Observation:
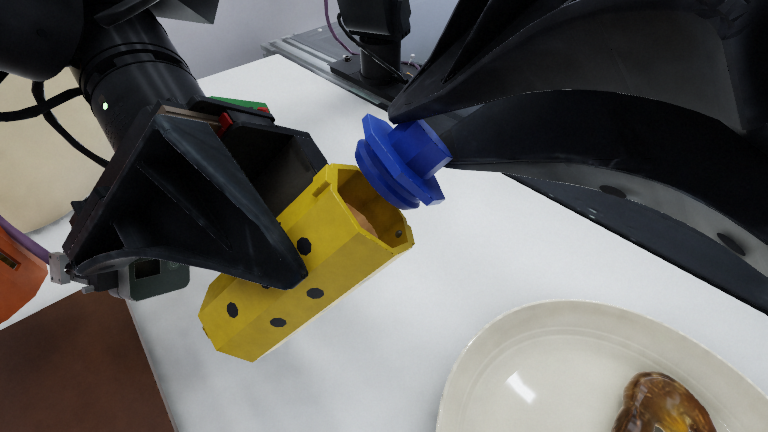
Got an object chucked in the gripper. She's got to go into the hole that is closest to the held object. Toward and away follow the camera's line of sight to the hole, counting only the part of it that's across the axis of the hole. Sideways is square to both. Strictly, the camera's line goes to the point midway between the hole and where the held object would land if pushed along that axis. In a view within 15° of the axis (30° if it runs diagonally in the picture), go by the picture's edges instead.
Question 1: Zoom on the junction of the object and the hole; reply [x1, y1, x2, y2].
[290, 50, 480, 240]
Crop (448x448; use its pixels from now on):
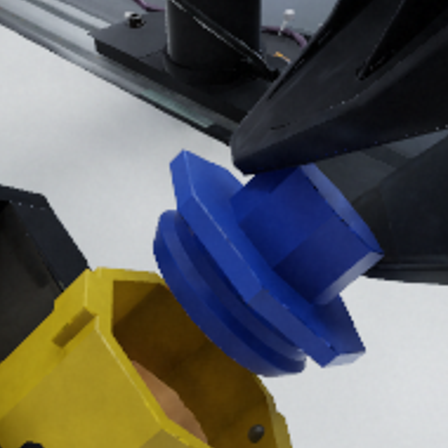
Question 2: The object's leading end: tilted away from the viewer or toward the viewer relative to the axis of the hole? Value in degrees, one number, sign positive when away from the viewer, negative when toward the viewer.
-2
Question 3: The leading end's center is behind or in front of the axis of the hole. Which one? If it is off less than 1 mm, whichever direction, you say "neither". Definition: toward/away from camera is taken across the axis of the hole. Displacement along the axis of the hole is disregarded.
Behind
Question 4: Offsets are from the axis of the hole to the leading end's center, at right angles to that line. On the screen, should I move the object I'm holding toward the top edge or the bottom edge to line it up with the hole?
bottom
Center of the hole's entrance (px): [197, 368]
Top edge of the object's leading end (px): [155, 232]
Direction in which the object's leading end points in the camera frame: [-0.72, 0.60, 0.36]
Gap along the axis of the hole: 7 mm
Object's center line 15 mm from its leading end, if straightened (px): [277, 253]
